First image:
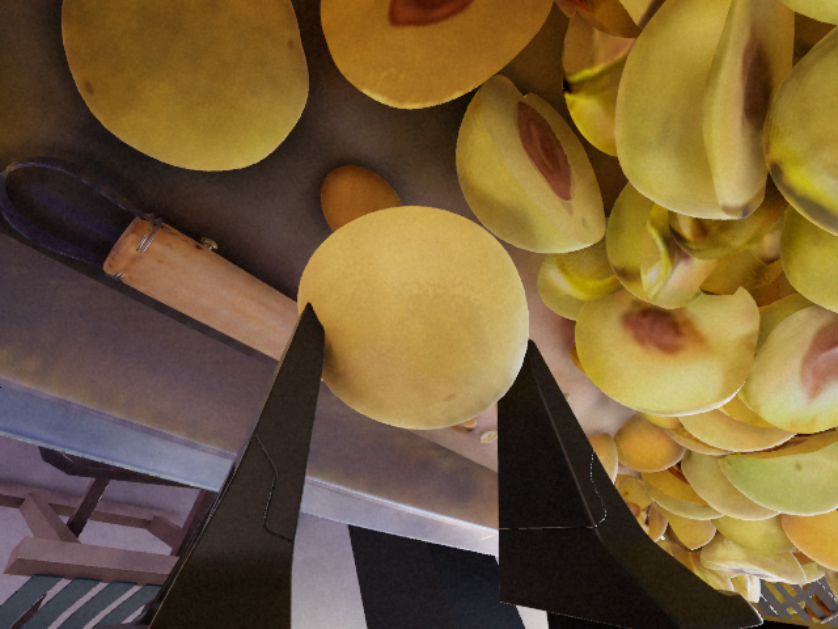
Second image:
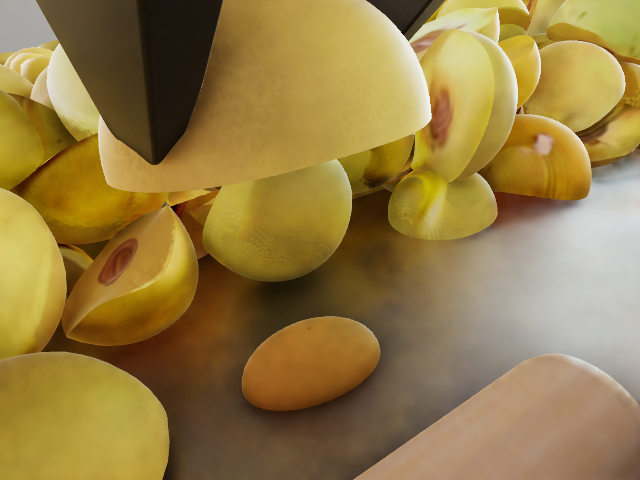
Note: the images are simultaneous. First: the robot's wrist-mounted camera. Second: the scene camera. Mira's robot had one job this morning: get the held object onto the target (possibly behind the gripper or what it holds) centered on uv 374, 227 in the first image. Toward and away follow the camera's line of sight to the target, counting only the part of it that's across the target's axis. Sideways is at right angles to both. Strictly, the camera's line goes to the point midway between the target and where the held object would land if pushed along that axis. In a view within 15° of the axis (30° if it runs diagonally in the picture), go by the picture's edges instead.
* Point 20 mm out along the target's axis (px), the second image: (292, 267)
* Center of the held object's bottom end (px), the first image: (418, 316)
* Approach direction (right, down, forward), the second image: [0.15, 0.91, 0.39]
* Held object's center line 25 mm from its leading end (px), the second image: (246, 6)
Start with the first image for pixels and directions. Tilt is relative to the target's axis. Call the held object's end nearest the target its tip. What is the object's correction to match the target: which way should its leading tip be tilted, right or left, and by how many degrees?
Left, 4 degrees
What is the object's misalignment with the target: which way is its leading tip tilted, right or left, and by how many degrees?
Right, 4 degrees
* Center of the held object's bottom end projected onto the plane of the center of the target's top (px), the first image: (376, 232)
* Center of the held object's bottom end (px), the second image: (276, 137)
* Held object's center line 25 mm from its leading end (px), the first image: (441, 379)
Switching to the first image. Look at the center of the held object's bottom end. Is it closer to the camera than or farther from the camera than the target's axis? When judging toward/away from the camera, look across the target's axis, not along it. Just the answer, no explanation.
Farther
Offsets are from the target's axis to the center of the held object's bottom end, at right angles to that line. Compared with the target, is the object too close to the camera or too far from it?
Too far
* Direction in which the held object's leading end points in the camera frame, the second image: [0.17, 0.87, 0.46]
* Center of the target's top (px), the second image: (305, 329)
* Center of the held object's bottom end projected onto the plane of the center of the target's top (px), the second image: (313, 328)
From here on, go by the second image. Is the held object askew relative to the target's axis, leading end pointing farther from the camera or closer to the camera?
Farther
